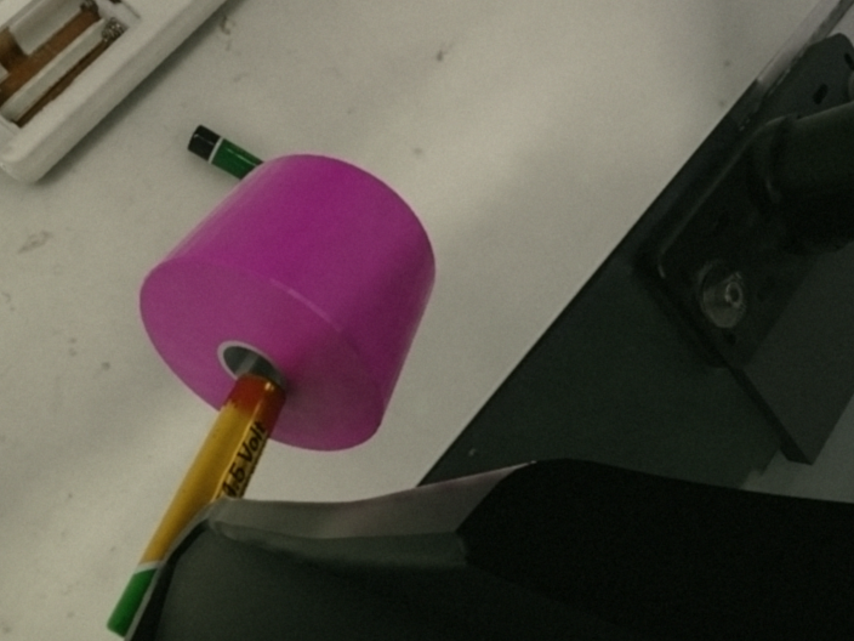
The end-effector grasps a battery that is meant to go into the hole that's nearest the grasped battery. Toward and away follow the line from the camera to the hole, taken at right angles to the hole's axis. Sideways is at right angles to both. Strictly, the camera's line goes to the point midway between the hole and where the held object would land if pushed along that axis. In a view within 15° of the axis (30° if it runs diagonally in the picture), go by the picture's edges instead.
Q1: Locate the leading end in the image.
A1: [262, 388]
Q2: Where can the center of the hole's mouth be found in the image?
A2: [250, 368]
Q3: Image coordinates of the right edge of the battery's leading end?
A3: [286, 400]
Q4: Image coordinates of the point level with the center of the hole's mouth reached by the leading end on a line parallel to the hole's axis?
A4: [265, 383]
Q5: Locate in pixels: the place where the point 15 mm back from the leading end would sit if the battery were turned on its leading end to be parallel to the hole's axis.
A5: [221, 455]
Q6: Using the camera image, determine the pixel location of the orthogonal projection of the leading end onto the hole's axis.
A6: [247, 373]
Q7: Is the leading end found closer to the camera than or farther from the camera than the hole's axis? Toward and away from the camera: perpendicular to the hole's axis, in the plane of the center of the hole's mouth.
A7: farther
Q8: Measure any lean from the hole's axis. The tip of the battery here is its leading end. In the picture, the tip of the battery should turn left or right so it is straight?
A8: right
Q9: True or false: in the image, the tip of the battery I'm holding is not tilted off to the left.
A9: False
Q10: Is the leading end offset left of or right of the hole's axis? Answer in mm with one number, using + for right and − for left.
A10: 4
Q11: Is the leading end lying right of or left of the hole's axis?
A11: right
